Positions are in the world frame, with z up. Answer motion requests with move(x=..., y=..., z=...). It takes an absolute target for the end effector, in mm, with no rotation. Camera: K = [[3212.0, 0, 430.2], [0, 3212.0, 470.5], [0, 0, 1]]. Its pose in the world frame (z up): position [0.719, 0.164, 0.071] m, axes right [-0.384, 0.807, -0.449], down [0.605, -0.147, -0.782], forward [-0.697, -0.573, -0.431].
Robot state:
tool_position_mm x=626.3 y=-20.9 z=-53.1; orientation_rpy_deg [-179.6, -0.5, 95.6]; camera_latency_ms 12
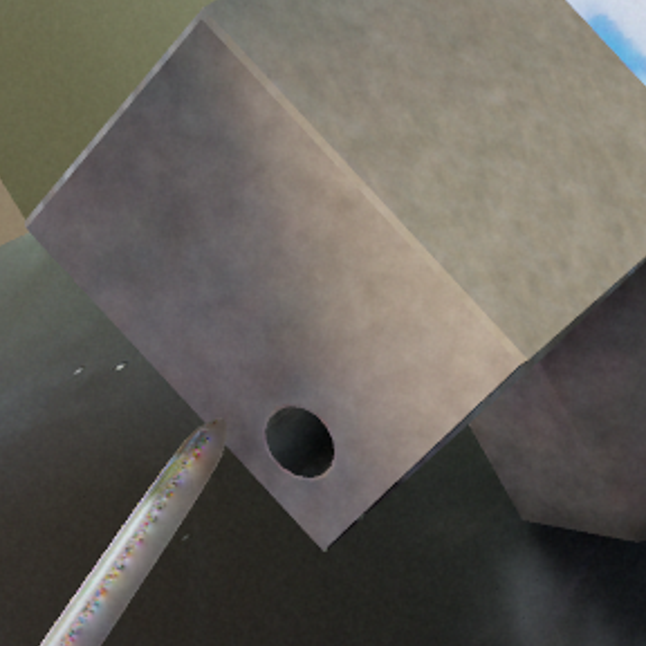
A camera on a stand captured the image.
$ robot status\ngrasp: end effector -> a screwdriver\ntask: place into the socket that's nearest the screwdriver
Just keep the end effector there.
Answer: move(x=626.3, y=-20.9, z=-53.1)
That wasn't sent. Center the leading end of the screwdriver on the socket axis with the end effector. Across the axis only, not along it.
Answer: move(x=627.4, y=-17.2, z=-58.0)
